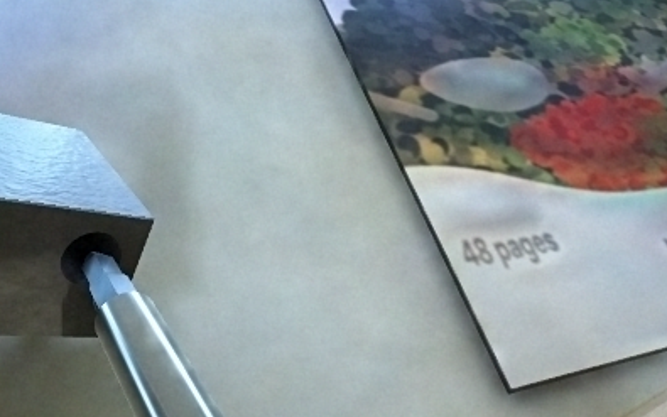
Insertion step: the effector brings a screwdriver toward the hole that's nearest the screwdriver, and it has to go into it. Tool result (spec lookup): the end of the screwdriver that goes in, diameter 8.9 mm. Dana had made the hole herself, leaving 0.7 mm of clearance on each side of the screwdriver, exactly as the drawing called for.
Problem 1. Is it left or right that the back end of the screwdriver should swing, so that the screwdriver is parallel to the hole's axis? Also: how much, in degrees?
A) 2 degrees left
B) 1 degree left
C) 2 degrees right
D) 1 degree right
C
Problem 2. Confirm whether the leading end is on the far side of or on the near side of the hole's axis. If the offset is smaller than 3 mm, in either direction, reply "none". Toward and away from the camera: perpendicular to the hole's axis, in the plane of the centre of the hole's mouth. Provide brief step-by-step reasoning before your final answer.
Leading end at (92, 256), hole at (91, 258)
Gap along the axis ≈ 2.4 mm
Pushed straight in, it lands at (88, 250)
Its miss has a component of 9.3 px to the near side
Scale that way ≈ 4.8 px/mm
Offset = 9.3 / 4.8 = 1.9 mm
So: none
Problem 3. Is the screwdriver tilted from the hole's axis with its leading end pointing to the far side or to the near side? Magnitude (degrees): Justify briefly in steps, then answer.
If it were straight, the screwdriver would be seen about 34° from end-on
It's seen about 29° from end-on
Its back end leans 34 - 29 = 5° to the near side, so its leading end points to the far side
So: 5 degrees to the far side
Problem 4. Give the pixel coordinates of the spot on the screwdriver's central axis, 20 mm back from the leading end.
(122, 313)
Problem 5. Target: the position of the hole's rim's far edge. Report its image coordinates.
(104, 279)
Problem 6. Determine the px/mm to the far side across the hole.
4.8
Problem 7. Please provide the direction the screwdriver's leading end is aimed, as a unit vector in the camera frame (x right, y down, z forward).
[-0.54, -0.31, 0.78]
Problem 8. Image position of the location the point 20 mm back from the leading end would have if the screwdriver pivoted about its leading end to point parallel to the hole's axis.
(131, 318)
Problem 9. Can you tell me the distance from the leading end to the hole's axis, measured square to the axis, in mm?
2.0
